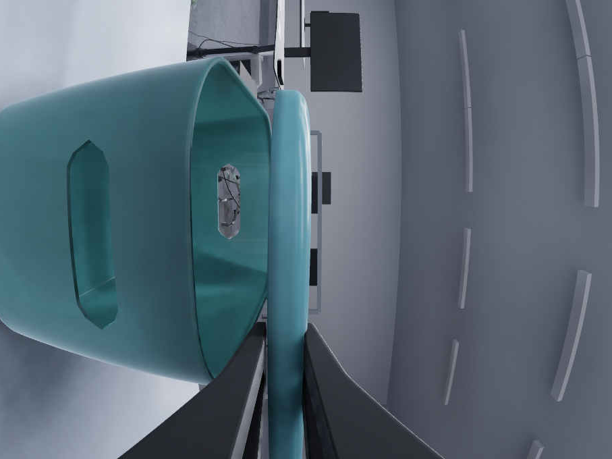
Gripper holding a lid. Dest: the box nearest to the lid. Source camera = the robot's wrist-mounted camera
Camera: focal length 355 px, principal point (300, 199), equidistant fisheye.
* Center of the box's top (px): (252, 212)
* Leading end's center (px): (277, 262)
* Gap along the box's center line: 2.05 cm
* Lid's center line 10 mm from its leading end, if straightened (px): (293, 262)
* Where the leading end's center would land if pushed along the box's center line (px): (245, 261)
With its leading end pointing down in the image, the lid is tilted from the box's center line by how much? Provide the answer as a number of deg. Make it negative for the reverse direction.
-0.7
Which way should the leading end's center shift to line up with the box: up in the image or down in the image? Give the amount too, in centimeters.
3.26 cm up
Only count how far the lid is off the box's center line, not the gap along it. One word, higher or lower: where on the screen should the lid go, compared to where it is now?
higher
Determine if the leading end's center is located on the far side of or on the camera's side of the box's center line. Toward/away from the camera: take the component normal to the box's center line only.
Camera's side
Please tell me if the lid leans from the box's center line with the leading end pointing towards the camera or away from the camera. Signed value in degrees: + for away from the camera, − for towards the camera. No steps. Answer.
-5.0
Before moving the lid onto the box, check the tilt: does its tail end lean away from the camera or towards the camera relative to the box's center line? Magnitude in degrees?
5.0° away
